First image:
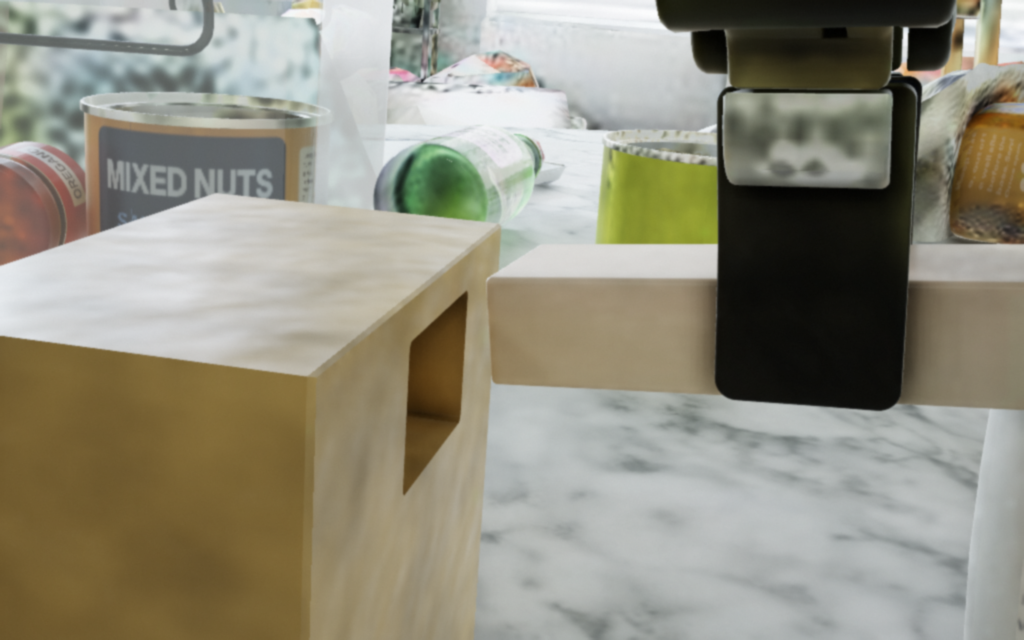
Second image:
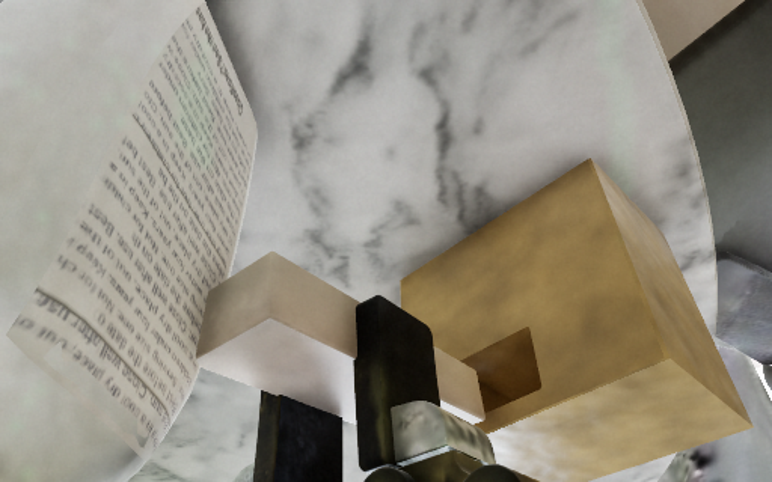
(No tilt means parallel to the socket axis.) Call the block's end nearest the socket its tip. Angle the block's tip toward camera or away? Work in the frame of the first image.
toward
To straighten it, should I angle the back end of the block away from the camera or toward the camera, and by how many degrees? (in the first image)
Away from the camera, 8 degrees
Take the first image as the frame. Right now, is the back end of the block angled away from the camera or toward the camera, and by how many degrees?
Toward the camera, 8 degrees
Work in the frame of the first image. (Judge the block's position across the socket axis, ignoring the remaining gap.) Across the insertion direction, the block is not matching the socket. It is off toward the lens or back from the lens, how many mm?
Back from the lens, 9 mm.
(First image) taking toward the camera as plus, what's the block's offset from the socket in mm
-9 mm
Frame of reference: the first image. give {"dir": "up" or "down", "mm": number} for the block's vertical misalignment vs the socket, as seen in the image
{"dir": "up", "mm": 12}
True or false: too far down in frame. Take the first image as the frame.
False
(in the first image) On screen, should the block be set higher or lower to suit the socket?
lower
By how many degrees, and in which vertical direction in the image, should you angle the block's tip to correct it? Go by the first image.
5° up
